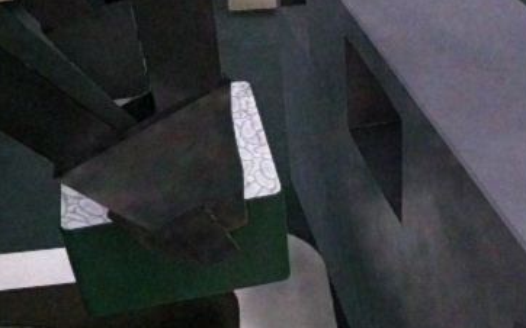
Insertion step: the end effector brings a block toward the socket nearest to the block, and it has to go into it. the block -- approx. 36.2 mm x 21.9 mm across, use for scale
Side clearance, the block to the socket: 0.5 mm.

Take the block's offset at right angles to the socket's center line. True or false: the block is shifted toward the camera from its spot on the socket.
False
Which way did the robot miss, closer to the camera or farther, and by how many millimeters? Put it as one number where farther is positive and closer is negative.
+2.4 mm
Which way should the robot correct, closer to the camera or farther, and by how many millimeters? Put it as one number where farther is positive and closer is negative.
-2.4 mm
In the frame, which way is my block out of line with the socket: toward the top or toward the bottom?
bottom
